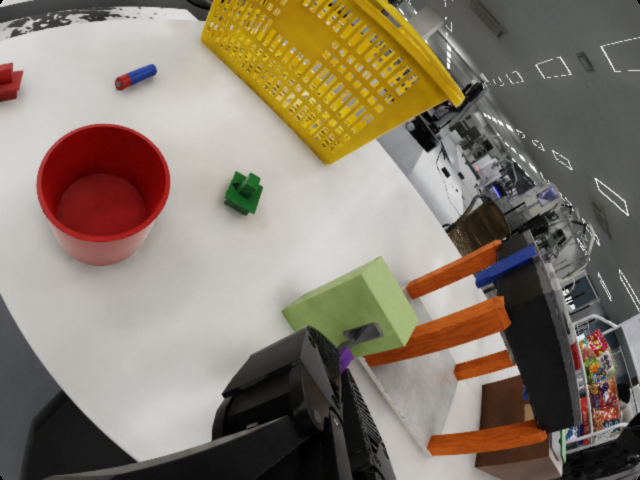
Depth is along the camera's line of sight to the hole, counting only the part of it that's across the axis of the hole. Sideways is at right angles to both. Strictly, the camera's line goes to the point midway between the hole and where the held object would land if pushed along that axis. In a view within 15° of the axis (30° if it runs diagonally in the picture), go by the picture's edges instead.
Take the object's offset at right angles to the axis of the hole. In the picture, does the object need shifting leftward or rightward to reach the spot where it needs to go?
It needs shifting rightward.
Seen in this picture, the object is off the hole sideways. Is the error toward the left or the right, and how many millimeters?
Toward the left, 3 mm
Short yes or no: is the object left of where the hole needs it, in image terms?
Yes
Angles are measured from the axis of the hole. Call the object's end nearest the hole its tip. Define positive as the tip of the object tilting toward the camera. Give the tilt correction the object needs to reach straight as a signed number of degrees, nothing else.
5
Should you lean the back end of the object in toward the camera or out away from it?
away
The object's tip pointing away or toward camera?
away
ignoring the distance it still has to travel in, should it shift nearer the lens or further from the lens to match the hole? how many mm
nearer the lens, 9 mm
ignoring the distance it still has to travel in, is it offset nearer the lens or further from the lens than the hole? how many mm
further from the lens, 9 mm
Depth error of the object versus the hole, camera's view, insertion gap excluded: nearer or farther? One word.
farther
